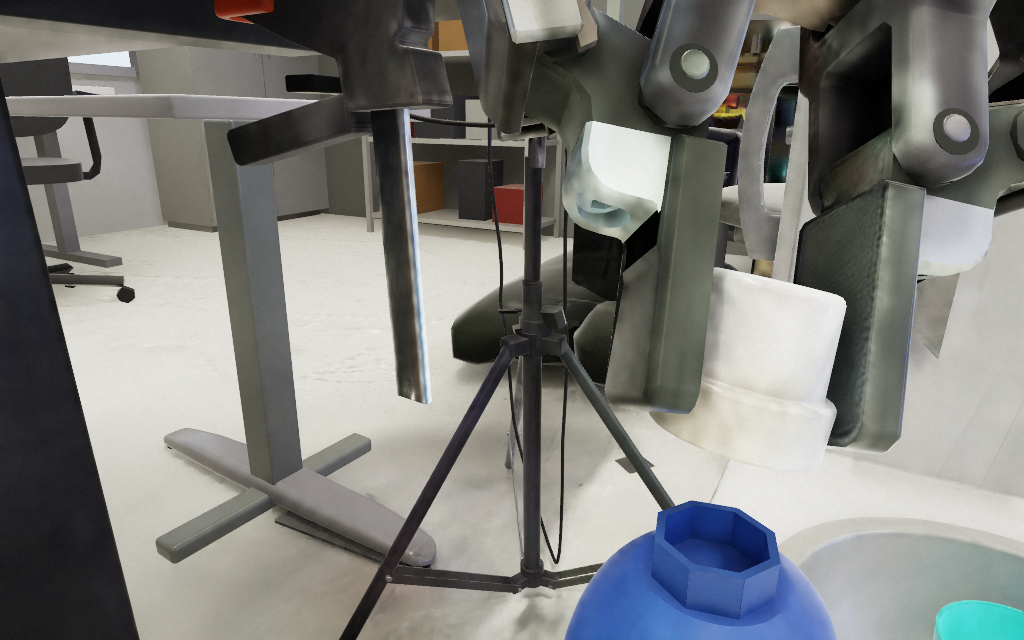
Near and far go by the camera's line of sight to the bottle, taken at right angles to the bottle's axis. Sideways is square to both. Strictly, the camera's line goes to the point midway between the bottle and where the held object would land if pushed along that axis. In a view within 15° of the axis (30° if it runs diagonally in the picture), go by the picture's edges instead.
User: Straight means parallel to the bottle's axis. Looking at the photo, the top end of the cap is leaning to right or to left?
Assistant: right
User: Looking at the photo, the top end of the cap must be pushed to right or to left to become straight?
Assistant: left
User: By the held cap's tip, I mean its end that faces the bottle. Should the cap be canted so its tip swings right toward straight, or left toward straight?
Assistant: Right
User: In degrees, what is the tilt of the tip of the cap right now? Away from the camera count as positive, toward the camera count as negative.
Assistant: -12°
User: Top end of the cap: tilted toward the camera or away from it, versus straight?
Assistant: Away
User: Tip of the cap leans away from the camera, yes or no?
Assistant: No
